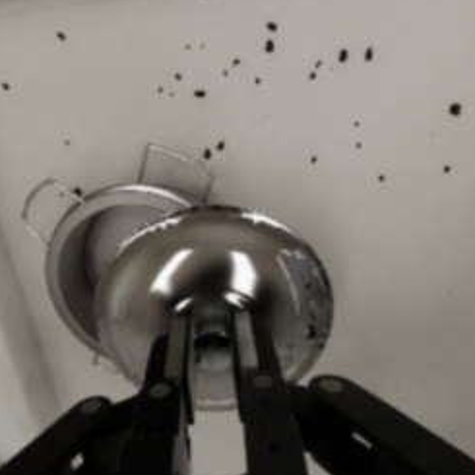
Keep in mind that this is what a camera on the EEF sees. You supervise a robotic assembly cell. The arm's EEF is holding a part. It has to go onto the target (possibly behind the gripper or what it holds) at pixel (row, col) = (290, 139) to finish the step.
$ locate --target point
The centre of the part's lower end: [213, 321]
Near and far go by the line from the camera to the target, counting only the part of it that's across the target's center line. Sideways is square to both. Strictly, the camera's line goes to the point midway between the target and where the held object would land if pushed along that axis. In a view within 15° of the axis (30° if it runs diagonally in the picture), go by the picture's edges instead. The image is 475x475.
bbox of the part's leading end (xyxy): [94, 204, 333, 410]
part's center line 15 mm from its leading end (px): [213, 341]
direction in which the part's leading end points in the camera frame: [0.00, -0.48, 0.88]
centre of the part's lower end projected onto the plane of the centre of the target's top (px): [223, 285]
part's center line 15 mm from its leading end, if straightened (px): [208, 341]

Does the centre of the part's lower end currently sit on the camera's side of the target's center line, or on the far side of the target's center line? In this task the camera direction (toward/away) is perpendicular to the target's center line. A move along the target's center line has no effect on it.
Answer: camera's side

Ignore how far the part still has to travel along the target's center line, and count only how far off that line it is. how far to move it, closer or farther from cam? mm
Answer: farther, 21.6 mm

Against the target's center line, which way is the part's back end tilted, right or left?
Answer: right

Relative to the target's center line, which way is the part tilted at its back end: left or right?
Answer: right
